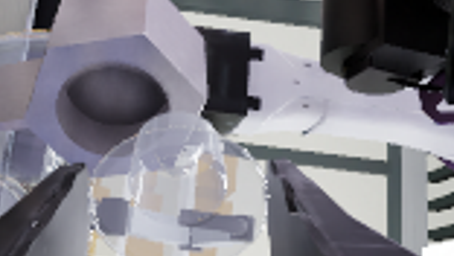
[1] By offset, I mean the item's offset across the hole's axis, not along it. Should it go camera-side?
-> Yes.
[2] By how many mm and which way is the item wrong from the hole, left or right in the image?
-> 16.0 mm right
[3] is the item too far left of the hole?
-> no
